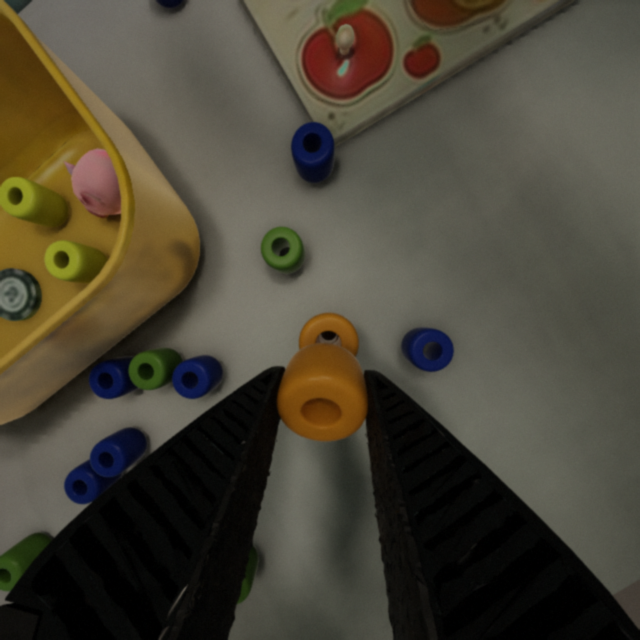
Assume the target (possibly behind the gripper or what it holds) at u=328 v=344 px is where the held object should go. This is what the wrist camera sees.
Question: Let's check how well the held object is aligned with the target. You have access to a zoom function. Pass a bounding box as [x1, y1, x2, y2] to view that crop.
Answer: [250, 250, 430, 430]
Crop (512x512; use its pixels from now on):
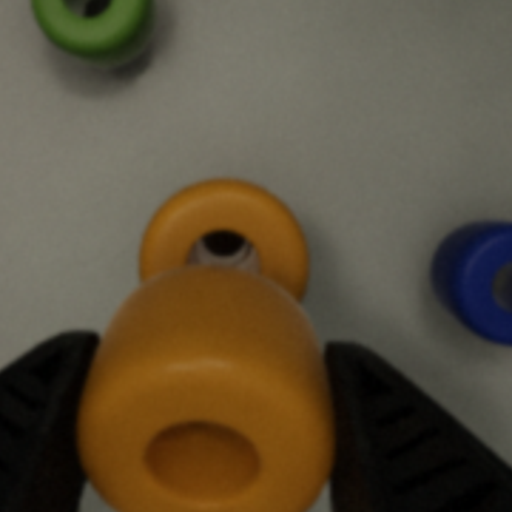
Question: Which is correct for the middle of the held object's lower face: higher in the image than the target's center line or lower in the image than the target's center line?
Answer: lower
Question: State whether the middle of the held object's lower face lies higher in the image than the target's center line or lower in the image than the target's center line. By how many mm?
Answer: lower, 8.1 mm
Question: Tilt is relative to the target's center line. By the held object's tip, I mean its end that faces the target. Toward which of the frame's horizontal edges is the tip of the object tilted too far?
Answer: Toward the top edge
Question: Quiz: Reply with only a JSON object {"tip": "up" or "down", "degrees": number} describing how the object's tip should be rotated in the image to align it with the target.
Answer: {"tip": "down", "degrees": 22.1}
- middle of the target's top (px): [223, 268]
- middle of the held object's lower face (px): [212, 344]
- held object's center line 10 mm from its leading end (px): [207, 400]
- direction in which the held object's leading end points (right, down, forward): [0.07, -0.41, 0.91]
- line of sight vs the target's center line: 9.3°
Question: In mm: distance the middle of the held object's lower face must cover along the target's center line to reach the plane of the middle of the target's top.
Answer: Can't tell exactly when looking along the axis: probably 6 to 17 mm. A look from the side would settle it.
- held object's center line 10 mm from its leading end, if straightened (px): [208, 370]
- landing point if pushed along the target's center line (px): [215, 320]
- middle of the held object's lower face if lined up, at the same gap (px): [221, 283]
